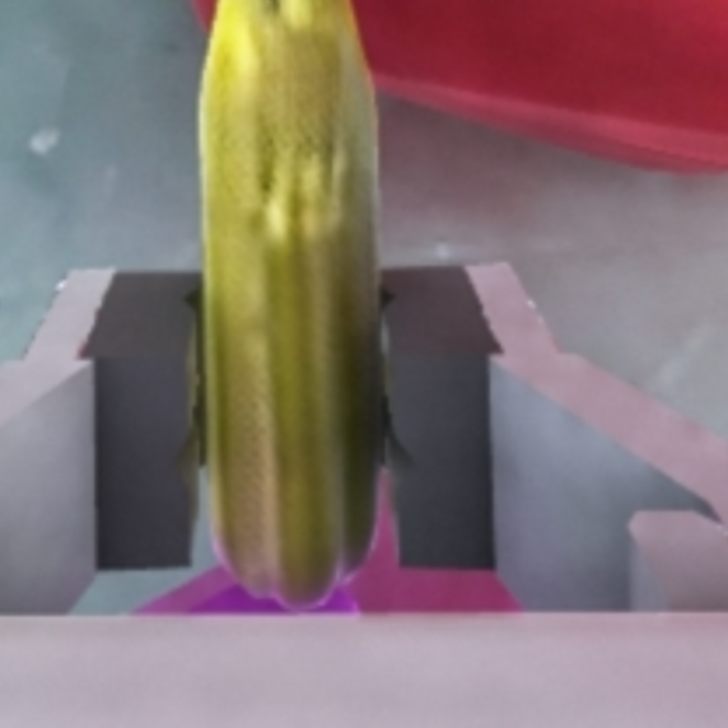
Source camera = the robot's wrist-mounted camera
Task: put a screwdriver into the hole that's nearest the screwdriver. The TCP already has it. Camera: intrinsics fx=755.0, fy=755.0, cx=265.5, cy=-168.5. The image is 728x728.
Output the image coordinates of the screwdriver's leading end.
(293, 546)
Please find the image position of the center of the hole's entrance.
(262, 637)
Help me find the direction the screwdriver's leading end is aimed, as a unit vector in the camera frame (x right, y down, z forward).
[0.03, 1.00, 0.01]
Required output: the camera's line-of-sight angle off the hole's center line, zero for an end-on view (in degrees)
64
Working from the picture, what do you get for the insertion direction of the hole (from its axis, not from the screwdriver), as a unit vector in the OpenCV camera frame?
[0.12, 0.93, -0.35]
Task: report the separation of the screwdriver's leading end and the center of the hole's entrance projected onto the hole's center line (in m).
0.0098
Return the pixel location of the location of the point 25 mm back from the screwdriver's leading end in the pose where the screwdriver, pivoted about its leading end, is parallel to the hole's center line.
(265, 271)
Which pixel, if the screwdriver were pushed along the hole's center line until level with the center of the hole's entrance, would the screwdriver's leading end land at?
(306, 672)
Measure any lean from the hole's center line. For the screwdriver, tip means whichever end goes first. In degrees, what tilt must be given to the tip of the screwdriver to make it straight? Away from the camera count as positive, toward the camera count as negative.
-22°
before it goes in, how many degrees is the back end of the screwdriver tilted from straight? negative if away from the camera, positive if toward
+22°
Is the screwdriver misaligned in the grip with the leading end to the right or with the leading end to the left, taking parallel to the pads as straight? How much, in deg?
0°
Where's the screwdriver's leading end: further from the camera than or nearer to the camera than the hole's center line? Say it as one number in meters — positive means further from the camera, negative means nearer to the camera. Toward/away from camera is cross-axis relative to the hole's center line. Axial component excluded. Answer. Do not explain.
-0.0066
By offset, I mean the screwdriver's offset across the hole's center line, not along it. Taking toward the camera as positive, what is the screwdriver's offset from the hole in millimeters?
6.6 mm
